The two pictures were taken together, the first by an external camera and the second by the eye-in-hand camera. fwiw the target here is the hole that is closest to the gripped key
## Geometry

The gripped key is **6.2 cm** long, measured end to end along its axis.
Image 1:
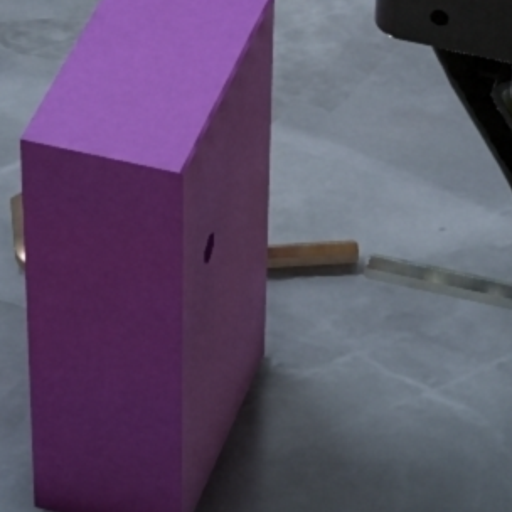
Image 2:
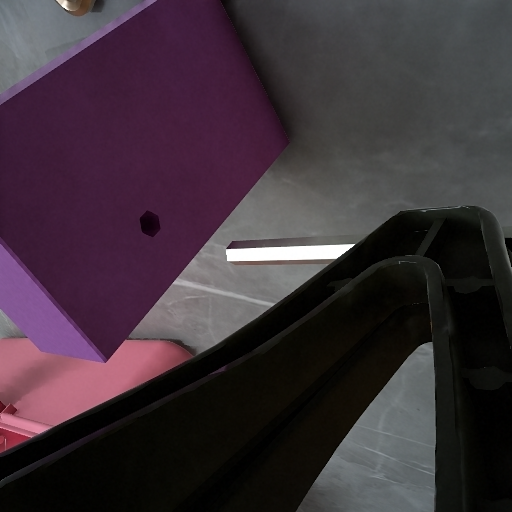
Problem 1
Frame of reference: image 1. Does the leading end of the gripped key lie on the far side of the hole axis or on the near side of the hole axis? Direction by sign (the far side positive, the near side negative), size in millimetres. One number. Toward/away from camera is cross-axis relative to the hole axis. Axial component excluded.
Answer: -7.4

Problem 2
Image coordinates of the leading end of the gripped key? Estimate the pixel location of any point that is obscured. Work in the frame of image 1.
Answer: [366, 264]

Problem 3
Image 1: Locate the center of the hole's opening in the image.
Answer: [209, 248]

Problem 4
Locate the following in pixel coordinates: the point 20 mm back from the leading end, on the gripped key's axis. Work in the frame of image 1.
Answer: [485, 291]

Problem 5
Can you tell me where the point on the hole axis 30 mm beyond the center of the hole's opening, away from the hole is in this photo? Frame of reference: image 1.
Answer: [382, 286]

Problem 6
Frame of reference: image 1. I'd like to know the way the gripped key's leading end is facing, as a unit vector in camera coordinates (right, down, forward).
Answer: [-0.95, -0.20, 0.24]

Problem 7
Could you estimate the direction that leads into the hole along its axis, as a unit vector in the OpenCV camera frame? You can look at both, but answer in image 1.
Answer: [-0.95, -0.20, 0.23]

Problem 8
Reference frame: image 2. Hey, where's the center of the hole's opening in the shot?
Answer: [150, 223]

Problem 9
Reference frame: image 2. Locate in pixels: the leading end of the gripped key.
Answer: [231, 253]

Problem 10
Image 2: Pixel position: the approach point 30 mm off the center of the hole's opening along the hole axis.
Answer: [250, 213]

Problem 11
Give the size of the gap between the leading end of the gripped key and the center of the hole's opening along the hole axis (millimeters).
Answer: 28.0 mm

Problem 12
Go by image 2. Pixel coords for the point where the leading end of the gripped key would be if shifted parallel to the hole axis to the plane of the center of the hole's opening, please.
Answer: [139, 256]

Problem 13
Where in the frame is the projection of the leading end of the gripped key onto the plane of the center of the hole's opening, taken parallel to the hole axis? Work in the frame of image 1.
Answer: [203, 229]
